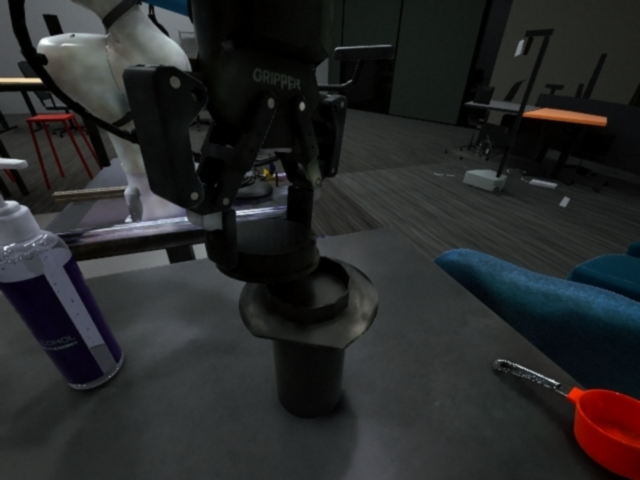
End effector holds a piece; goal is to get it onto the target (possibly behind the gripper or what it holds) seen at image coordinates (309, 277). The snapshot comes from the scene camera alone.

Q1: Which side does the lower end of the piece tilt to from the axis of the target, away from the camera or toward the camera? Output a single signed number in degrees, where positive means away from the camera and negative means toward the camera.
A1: -7
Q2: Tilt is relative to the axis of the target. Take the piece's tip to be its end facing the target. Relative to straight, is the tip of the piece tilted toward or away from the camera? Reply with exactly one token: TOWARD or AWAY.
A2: TOWARD
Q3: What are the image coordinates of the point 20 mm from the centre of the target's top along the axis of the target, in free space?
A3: [309, 255]
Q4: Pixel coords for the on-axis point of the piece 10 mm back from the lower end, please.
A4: [268, 244]
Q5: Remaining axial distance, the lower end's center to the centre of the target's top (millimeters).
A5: 14 mm
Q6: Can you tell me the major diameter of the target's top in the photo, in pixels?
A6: 86
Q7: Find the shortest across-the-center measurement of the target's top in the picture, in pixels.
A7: 55
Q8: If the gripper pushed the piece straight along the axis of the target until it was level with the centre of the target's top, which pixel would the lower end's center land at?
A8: [270, 272]
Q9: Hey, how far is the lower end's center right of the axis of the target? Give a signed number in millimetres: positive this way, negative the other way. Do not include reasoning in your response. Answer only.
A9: -29
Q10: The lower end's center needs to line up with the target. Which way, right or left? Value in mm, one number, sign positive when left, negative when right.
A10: -29
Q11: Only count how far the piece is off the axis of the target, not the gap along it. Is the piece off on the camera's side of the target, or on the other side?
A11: the other side
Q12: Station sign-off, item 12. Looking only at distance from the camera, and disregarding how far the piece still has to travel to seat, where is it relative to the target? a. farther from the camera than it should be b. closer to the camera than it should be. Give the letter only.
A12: a
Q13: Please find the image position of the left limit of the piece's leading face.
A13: [215, 256]
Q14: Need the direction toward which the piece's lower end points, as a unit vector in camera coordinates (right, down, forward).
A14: [-0.07, 0.92, 0.39]
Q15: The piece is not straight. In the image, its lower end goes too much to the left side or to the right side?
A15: left
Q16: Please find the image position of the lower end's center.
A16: [268, 257]
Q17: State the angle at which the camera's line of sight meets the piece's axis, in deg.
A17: 63
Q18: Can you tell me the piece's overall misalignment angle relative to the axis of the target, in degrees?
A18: 8
